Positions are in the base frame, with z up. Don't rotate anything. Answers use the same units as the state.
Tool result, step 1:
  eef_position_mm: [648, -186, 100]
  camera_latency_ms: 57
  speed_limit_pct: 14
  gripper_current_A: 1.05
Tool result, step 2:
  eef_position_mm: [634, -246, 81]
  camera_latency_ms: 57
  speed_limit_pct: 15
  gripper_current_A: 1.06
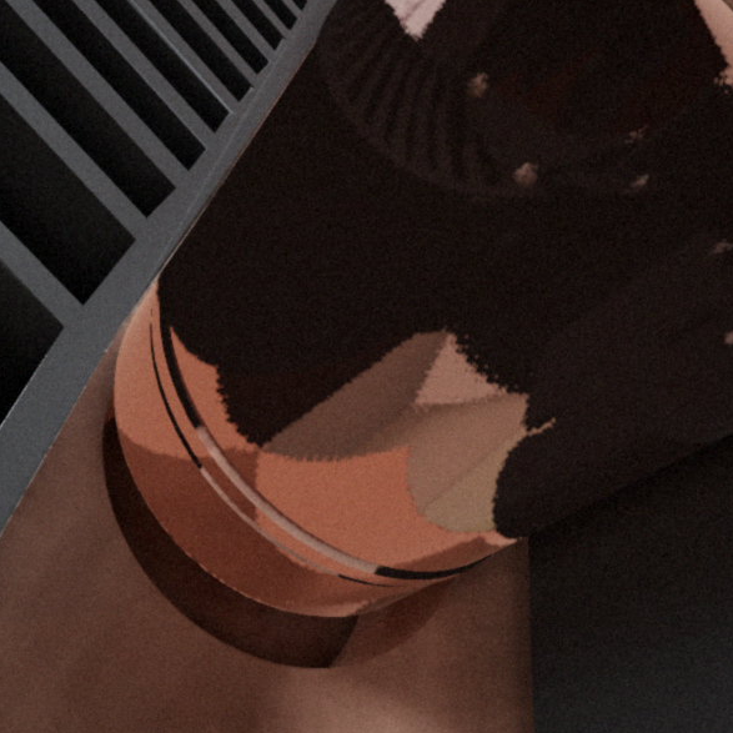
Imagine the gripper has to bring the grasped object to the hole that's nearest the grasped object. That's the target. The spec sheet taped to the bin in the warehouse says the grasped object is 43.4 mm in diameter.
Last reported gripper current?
1.06 A
